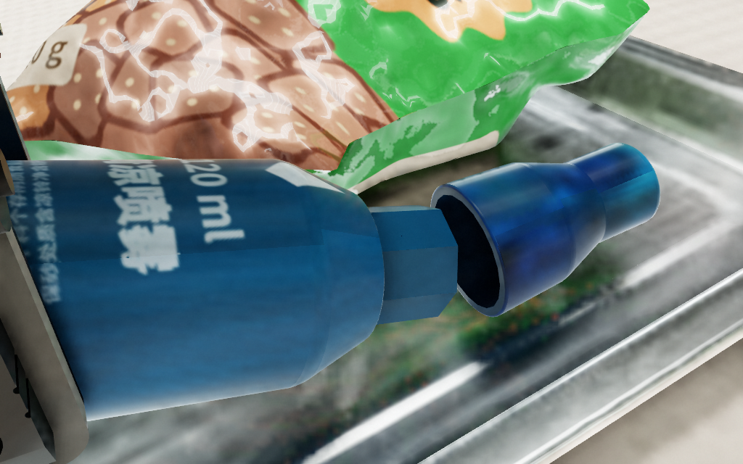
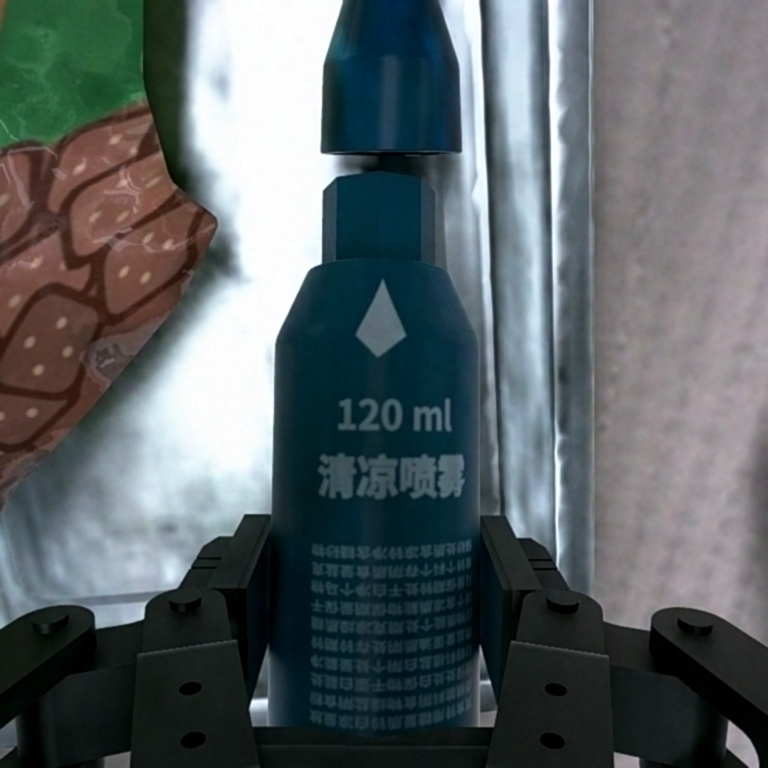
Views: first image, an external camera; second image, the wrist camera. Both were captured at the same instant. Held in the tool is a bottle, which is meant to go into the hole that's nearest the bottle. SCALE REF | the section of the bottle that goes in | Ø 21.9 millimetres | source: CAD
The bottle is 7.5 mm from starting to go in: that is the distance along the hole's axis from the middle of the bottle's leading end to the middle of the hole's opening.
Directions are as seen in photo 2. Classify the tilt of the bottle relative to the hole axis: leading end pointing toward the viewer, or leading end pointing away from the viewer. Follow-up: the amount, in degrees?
20° away
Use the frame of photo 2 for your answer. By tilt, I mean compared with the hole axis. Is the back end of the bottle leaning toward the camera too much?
Yes
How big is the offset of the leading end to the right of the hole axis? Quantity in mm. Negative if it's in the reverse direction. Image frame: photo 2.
-2.6
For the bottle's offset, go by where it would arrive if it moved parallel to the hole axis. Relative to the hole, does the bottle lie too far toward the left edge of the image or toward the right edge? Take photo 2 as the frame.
It lies too far toward the left edge.
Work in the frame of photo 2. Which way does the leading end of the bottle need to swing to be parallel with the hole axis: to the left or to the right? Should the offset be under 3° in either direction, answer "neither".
neither
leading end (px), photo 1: (427, 259)
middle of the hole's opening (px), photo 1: (465, 251)
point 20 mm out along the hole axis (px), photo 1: (378, 288)
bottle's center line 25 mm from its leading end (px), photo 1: (315, 269)
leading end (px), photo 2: (378, 191)
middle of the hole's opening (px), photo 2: (391, 153)
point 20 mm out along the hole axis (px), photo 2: (391, 251)
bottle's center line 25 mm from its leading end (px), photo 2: (377, 309)
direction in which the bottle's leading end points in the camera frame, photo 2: [0.01, -1.00, 0.07]
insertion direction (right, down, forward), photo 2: [0.00, -0.96, -0.28]
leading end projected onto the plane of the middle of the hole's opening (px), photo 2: (378, 153)
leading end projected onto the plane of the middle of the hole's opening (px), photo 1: (458, 246)
